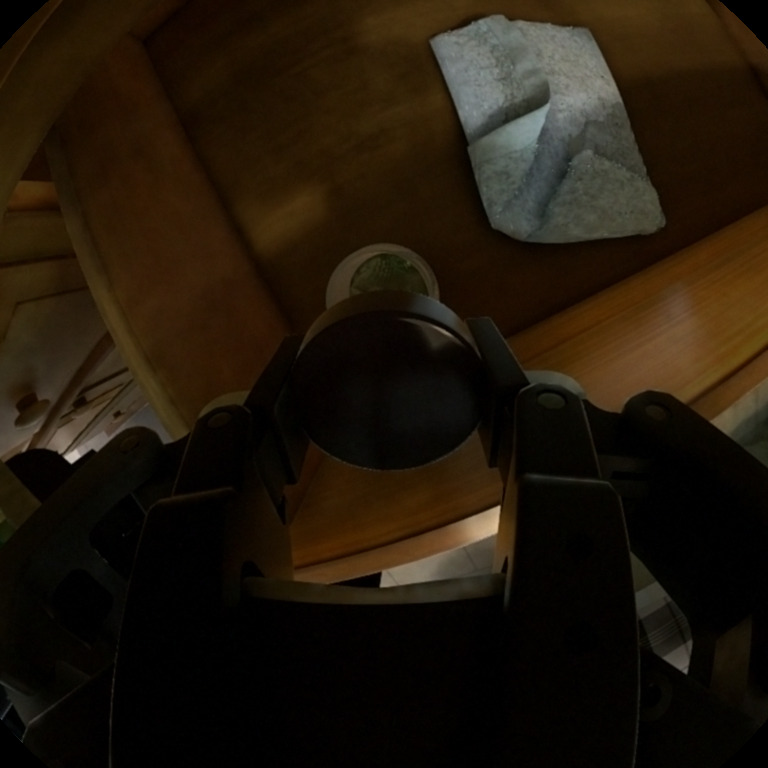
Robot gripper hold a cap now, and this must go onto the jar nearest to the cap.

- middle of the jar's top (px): (379, 301)
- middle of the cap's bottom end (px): (388, 374)
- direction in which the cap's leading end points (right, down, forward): [0.02, -0.58, 0.81]
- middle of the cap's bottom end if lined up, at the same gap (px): (359, 319)
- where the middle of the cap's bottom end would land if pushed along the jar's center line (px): (399, 339)
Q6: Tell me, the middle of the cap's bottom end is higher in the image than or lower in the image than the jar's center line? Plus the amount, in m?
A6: 0.0134 m lower
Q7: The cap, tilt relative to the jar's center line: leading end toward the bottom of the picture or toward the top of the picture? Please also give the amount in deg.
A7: 16 degrees up
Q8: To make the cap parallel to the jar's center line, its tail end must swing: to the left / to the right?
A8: left
